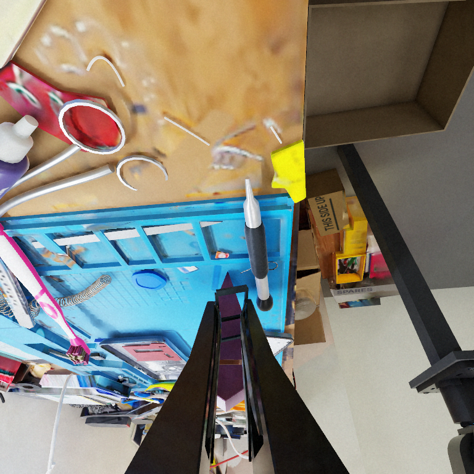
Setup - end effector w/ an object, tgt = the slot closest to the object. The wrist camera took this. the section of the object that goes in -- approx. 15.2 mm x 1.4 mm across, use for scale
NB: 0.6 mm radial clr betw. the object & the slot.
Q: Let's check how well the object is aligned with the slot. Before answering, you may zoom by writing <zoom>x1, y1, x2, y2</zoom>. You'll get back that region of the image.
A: <zoom>170, 270, 280, 380</zoom>
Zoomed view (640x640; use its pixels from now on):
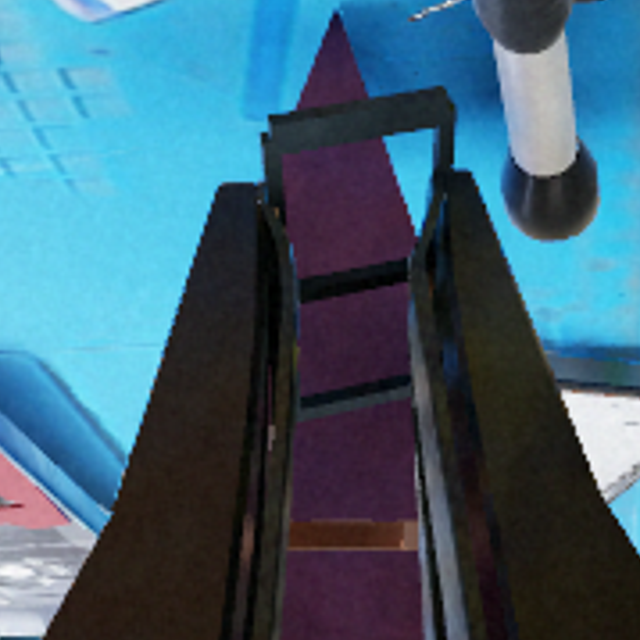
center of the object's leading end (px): (362, 401)
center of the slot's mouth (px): (325, 535)
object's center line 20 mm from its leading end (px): (361, 229)
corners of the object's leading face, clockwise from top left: (282, 412), (435, 378), (440, 390), (286, 424)
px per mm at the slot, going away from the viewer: 10.3
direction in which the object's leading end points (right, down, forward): [-0.01, 0.89, 0.46]
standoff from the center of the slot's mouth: 32.0 mm
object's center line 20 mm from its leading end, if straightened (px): (364, 311)

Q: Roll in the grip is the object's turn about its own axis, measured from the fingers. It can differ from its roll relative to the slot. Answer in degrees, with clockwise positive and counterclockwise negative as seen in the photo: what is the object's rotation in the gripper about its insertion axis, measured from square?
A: -14°

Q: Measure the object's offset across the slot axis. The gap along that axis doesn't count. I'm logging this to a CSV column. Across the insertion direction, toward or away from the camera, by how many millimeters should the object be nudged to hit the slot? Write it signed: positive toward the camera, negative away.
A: 2.5

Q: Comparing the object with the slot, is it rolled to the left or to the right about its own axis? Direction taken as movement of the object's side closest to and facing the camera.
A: right

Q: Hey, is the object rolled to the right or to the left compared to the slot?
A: right

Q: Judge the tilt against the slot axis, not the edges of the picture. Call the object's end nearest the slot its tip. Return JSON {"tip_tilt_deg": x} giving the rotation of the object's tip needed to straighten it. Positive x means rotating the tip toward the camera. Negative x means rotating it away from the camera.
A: {"tip_tilt_deg": -22}

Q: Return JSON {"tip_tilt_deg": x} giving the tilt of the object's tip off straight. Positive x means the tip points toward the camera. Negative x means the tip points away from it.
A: {"tip_tilt_deg": 22}
